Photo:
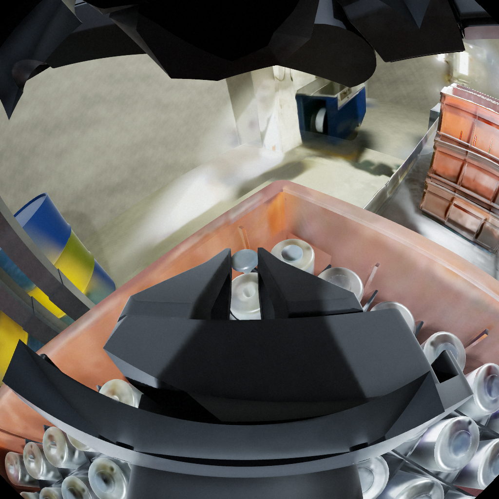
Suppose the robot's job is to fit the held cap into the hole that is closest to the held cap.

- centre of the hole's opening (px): (248, 291)
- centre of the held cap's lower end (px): (247, 270)
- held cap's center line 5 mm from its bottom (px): (245, 264)
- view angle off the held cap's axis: 45 degrees
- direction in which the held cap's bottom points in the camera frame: [0.17, 0.74, 0.65]
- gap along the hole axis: 25.6 mm
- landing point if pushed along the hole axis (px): (254, 294)
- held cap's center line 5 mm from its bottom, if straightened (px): (245, 264)

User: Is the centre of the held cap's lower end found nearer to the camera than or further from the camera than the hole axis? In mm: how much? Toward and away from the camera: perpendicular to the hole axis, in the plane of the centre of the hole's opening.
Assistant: nearer, 3.7 mm

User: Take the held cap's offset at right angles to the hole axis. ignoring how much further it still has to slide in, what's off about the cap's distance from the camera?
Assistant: it's too close
